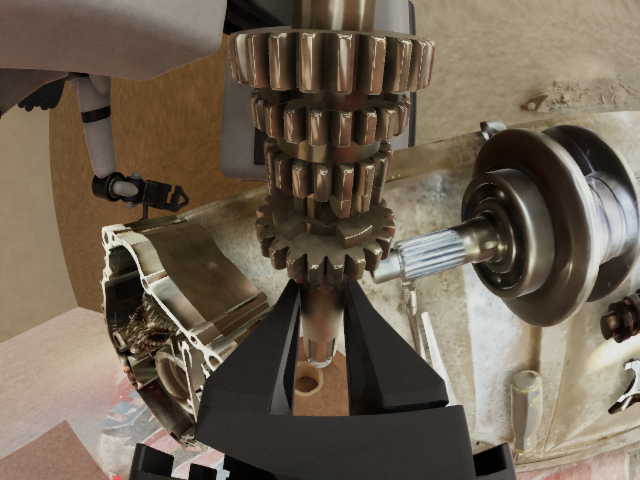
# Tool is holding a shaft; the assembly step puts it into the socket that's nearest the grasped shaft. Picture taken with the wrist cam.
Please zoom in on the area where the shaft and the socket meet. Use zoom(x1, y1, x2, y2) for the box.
zoom(270, 280, 420, 430)
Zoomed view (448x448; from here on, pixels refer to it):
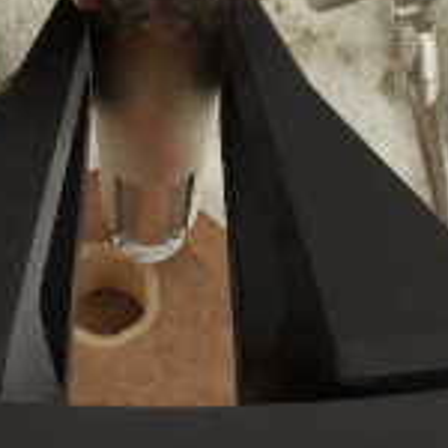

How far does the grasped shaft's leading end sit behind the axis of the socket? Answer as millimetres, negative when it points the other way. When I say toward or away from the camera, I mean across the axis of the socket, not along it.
10

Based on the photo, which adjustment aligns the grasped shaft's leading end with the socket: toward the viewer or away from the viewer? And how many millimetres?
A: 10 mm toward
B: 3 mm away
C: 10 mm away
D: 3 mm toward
A
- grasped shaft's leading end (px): (148, 230)
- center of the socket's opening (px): (103, 293)
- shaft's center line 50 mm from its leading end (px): (152, 128)
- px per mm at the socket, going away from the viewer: 3.8
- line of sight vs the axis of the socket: 17°
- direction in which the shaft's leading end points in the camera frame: [-0.02, 0.71, 0.70]

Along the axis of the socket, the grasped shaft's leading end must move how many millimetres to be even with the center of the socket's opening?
Unclear at this size: about 0 to 21 mm. A closer look would settle it.
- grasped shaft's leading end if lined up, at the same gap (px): (101, 270)
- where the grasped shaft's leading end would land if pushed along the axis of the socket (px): (147, 255)
